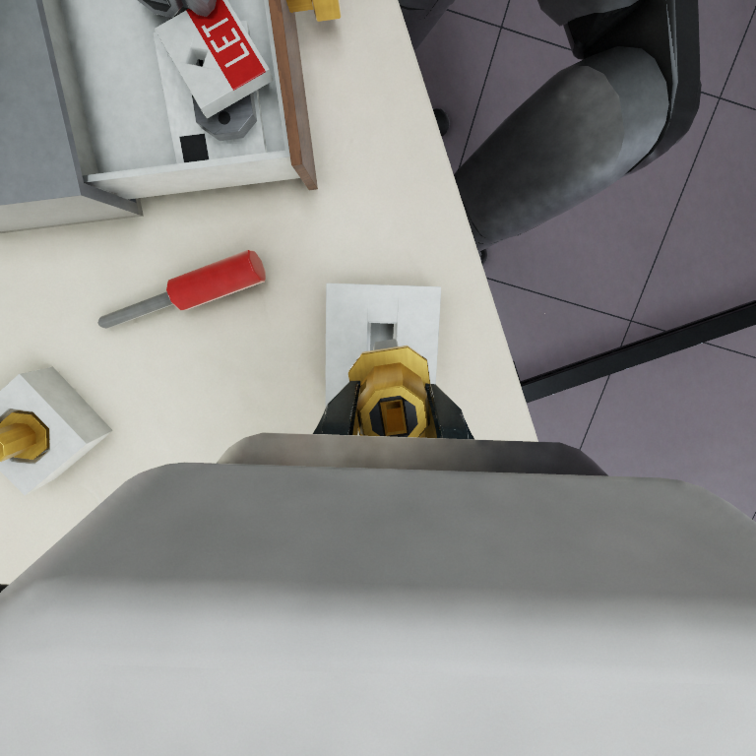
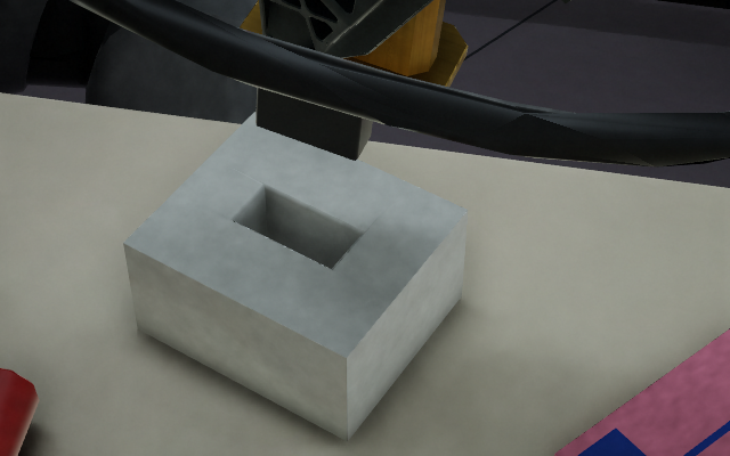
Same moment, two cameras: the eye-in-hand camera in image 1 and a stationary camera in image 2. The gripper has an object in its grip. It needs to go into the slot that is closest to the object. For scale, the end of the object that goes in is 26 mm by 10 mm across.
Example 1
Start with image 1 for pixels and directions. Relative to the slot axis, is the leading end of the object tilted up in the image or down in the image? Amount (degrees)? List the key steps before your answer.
Leading end at [389, 369]
50 mm back along its center line: [393, 410]
If it were straight, that would be at [392, 396]
The difference has a component of 14.0 px down in the image
At about 3.08 px/mm, that's 14.0 / 3.08 = 4.5 mm
Its back end leans asin(4.5 / 50) = 5° that way, so its leading end points up in the image
Answer: 5° up
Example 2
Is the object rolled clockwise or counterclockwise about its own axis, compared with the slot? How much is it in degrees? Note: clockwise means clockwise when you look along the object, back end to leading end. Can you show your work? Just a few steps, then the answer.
Across its leading end, its midline runs from [378, 371] to [401, 367]
Matched to the slot, that would run from [378, 369] to [401, 369]
So it's rolled about 11° counterclockwise
Answer: 11° counterclockwise
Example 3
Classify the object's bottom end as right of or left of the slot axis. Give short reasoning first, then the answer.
Leading end at [389, 369], slot at [381, 352]
Gap along the axis ≈ 31.1 mm
Pushed straight in, it lands at [388, 358]
Its miss has a component of 7.2 px right
Scale that way ≈ 2.0 px/mm
Offset = 7.2 / 2.0 = 3.6 mm
Answer: Right
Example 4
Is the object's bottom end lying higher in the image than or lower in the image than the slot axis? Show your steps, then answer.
Leading end at [389, 369], slot at [381, 352]
Gap along the axis ≈ 31.1 mm
Pushed straight in, it lands at [388, 358]
Its miss has a component of 6.4 px down in the image
Scale that way ≈ 1.98 px/mm
Offset = 6.4 / 1.98 = 3.2 mm
Answer: Lower
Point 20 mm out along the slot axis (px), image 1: [381, 358]
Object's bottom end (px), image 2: [312, 131]
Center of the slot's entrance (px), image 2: [297, 225]
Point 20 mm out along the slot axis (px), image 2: [294, 169]
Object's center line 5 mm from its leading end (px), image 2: [314, 117]
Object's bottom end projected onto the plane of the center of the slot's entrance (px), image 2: [315, 221]
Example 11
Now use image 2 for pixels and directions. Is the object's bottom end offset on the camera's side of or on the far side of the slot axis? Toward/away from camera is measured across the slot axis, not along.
Far side
